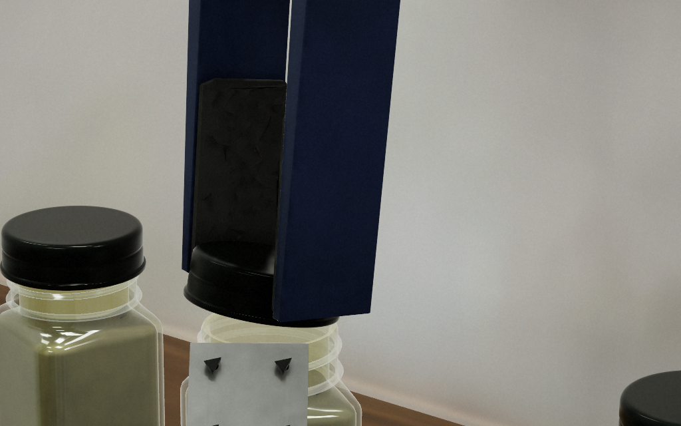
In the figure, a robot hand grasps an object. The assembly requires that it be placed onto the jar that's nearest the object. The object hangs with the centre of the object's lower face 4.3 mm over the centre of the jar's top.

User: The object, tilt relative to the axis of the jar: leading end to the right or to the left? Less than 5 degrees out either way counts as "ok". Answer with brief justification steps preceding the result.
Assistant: Leading end at (261, 306)
10 mm back along its center line: (267, 269)
If it were straight, that would be at (260, 269)
The difference has a component of 6.5 px to the right
At about 3.85 px/mm, that's 6.5 / 3.85 = 1.7 mm
Its top leans asin(1.7 / 10) = 10° that way, so its leading end points to the left
Answer: left
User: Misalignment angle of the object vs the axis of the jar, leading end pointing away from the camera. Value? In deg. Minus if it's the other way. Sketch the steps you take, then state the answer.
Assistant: Leading end at (261, 306)
10 mm back along its center line: (267, 269)
If it were straight, that would be at (260, 269)
The difference has a component of 1.4 px further from the camera
At about 1.23 px/mm, that's 1.4 / 1.23 = 1.1 mm
Its top leans asin(1.1 / 10) = 6° that way, so its leading end points nearer to the camera
Answer: -6
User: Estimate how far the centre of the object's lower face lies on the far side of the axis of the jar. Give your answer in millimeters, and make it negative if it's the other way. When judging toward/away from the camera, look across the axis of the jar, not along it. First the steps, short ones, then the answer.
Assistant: Leading end at (261, 306), jar at (269, 324)
Gap along the axis ≈ 4.3 mm
Pushed straight on, it lands at (261, 321)
Its miss has a component of 3.1 px further from the camera
Scale that way ≈ 1.31 px/mm
Offset = 3.1 / 1.31 = 2.4 mm
Answer: 2.4
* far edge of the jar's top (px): (269, 301)
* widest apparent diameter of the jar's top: 136 px
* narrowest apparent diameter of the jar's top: 47 px
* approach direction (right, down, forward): [0.00, 0.95, 0.30]
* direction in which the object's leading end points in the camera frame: [-0.17, 0.97, 0.18]
